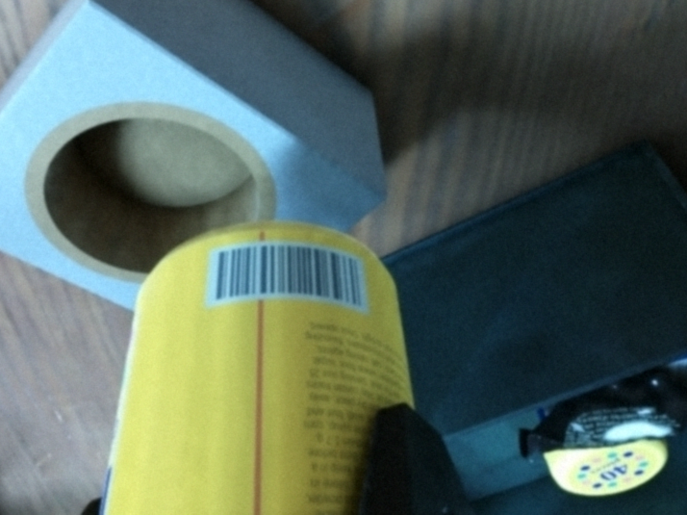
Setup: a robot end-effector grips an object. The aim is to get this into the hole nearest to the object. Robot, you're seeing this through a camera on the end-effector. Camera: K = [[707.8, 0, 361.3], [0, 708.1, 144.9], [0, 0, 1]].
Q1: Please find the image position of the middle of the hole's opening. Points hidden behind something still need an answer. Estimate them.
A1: (153, 203)
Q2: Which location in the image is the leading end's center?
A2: (269, 287)
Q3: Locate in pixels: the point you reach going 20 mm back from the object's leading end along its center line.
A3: (268, 380)
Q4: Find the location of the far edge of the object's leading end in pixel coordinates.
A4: (252, 345)
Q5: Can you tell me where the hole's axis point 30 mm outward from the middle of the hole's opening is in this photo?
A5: (131, 296)
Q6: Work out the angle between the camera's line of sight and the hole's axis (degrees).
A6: 44
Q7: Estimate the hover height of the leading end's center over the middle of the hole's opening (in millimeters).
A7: 37.8
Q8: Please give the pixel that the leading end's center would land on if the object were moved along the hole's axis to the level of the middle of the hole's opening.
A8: (274, 168)
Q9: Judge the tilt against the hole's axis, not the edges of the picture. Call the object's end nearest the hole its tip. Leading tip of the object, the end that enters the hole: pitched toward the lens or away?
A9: Toward the lens
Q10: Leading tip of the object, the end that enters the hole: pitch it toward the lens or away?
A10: Away
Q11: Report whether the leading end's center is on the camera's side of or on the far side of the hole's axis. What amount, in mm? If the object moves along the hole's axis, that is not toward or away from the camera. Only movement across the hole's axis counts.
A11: 16.4 mm to the camera's side
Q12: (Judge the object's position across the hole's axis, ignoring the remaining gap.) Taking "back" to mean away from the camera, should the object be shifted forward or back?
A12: back
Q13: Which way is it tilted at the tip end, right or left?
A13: left
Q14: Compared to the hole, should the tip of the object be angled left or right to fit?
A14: Right.
